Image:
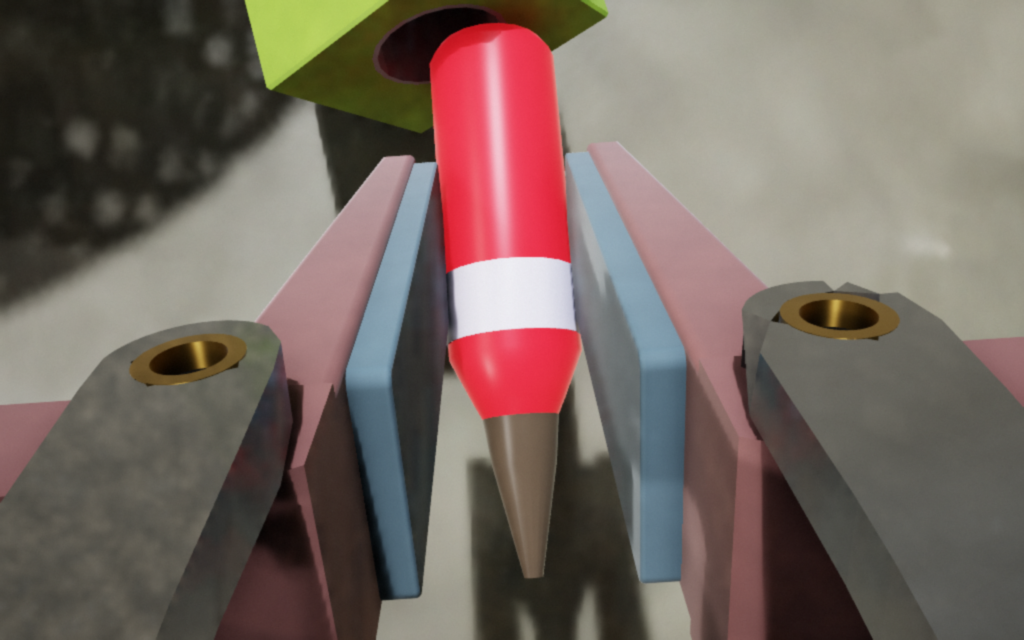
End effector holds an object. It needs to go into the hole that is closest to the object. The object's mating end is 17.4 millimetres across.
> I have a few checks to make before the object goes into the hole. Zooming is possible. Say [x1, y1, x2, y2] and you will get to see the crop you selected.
[340, 0, 960, 620]
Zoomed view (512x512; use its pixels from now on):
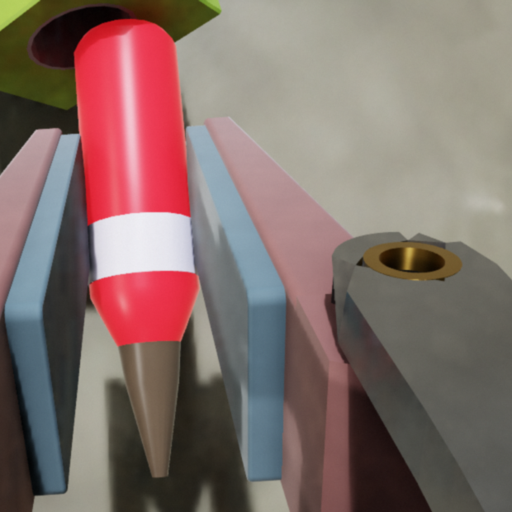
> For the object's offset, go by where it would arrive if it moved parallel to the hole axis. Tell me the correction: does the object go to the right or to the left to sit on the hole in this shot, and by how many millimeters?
To the left, 6.6 millimeters
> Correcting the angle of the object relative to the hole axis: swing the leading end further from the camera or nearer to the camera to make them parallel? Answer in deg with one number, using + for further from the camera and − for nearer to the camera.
-1
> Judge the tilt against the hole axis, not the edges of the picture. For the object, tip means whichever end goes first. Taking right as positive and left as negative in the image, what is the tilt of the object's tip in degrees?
12°
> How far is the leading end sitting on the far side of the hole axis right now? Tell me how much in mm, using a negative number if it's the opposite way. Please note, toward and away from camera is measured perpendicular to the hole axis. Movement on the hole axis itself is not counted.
0.7
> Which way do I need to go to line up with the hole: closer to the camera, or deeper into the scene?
Closer to the camera.
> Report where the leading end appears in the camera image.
(124, 42)
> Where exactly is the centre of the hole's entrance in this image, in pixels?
(83, 38)
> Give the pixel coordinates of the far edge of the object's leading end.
(129, 65)
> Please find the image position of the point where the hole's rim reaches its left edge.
(32, 55)
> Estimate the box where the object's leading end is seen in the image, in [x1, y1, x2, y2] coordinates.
[75, 15, 173, 66]
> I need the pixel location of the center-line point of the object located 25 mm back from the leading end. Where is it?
(135, 181)
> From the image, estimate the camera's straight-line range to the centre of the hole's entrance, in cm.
12.7 cm
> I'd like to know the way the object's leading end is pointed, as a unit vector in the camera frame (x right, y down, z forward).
[-0.08, -0.98, 0.20]
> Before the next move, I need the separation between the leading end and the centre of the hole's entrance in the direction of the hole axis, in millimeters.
2.6
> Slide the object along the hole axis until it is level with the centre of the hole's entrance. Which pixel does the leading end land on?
(120, 29)
